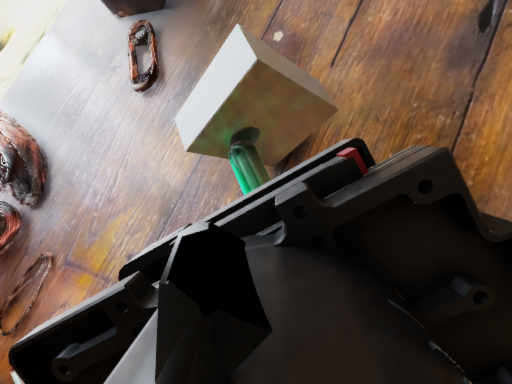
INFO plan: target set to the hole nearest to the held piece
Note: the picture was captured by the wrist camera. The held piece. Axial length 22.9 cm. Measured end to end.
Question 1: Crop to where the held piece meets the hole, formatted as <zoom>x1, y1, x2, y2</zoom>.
<zoom>180, 100, 280, 200</zoom>
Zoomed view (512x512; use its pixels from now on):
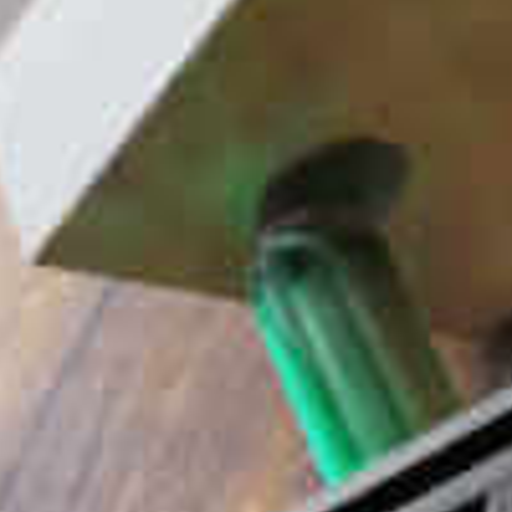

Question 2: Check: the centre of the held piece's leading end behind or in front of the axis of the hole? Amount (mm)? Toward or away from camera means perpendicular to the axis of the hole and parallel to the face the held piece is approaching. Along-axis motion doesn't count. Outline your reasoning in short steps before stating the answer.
Leading end at (298, 229), hole at (333, 195)
Gap along the axis ≈ 3.9 mm
Pushed straight in, it lands at (287, 205)
Its miss has a component of 9.3 px toward the viewer
Scale that way ≈ 4.56 px/mm
Offset = 9.3 / 4.56 = 2.0 mm
So: In front, 2.0 mm

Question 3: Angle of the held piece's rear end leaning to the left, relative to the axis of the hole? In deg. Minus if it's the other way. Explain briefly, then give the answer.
Leading end at (298, 229)
20 mm back along its center line: (357, 359)
If it were straight, that would be at (354, 358)
The difference has a component of 2.5 px to the right
At about 8.3 px/mm, that's 2.5 / 8.3 = 0.3 mm
Its rear end leans asin(0.3 / 20) = 1° that way, so its leading end points to the left
So: -1

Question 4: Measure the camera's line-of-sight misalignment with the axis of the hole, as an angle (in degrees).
55°

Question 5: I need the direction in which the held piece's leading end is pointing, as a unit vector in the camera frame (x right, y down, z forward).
[-0.38, -0.85, 0.36]
